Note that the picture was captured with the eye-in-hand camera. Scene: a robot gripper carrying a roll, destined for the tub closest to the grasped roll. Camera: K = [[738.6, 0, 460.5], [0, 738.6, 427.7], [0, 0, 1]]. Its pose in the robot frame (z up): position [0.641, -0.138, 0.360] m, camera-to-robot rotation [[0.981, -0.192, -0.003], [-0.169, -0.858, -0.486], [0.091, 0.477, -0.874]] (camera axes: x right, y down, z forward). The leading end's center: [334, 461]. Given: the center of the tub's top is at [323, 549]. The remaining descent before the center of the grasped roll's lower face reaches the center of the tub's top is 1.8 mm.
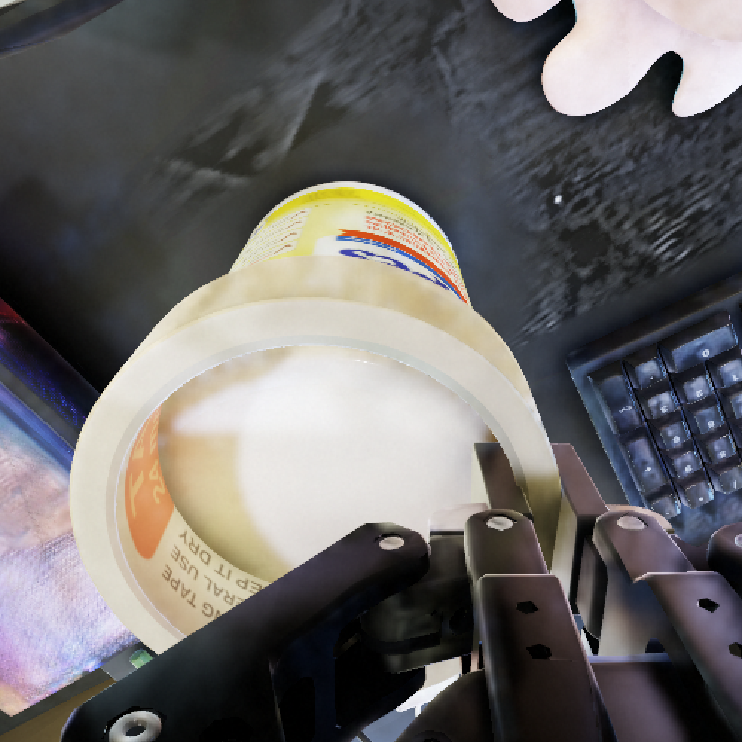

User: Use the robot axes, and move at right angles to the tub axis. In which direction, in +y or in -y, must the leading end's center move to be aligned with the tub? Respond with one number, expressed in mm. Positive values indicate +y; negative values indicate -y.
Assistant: -25.4
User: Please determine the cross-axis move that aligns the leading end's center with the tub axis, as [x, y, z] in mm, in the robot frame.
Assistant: [-9.6, -25.4, 0.0]
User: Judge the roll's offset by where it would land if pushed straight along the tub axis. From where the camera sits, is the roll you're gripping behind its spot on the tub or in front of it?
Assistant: In front
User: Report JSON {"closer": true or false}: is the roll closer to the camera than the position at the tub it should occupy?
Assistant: {"closer": true}
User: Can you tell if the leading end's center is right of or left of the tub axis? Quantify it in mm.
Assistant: right, 0.3 mm
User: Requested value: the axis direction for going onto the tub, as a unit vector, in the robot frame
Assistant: [0.00, 0.00, -1.00]
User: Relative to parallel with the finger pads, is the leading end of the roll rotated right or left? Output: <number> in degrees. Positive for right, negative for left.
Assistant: 0
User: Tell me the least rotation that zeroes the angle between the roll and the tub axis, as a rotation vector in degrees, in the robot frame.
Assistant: [0, 1, 0]
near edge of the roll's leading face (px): [358, 256]
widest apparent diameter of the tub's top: 432 px
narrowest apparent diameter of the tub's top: 343 px
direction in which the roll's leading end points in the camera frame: [-0.08, -0.48, 0.88]
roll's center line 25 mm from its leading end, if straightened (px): [327, 524]
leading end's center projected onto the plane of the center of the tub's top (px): [335, 457]
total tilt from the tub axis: 1°
